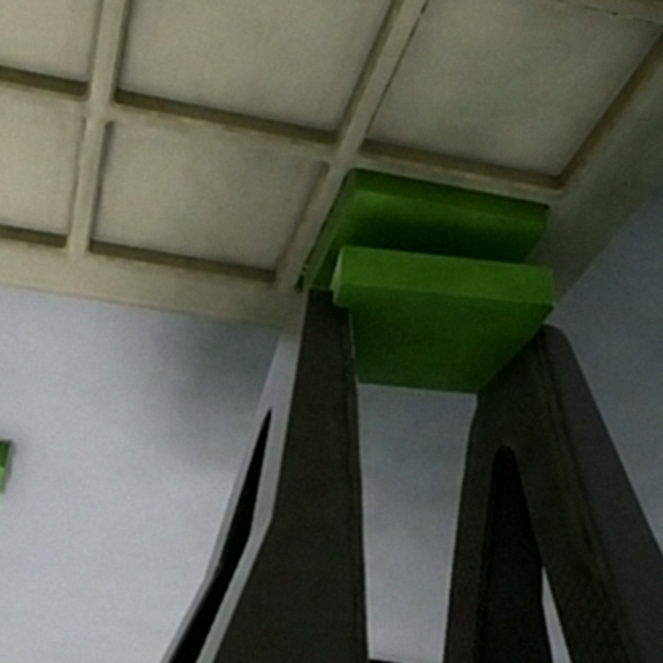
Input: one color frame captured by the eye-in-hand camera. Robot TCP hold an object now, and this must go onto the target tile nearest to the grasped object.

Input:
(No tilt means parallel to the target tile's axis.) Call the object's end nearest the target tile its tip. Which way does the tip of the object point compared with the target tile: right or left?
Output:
Right
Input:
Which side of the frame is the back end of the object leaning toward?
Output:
Left
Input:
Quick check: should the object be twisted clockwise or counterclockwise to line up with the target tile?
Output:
clockwise
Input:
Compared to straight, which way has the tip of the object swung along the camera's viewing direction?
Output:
Toward the camera
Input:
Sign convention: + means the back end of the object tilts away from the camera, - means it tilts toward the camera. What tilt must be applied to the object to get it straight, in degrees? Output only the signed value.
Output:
-4
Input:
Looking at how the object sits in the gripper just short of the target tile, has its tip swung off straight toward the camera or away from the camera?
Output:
Its tip has swung 4° toward the camera.
